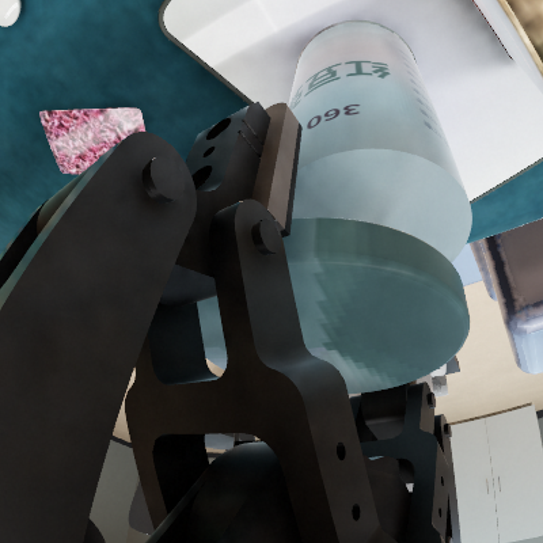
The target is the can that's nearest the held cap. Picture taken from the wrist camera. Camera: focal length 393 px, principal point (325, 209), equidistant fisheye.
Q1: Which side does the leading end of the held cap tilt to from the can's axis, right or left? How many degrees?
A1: 0°

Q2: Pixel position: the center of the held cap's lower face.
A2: (325, 312)

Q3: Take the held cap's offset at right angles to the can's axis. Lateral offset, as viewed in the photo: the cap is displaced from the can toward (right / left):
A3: Left

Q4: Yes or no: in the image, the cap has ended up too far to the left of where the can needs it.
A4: Yes

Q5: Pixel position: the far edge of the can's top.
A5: (366, 295)

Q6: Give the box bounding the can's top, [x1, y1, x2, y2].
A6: [264, 148, 471, 295]

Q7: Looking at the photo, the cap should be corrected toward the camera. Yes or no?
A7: No

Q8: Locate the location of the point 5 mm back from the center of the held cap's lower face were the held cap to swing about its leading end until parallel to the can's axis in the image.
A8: (324, 330)

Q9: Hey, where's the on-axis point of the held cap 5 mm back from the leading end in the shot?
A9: (324, 330)

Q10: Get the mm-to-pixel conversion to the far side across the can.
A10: 2.2

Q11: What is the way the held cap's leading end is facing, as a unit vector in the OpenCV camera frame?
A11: [0.03, -0.69, 0.72]

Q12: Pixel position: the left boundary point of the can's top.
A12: (264, 237)

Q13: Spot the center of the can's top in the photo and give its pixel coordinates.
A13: (368, 236)

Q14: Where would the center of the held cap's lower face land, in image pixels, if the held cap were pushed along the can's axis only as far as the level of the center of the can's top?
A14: (328, 219)
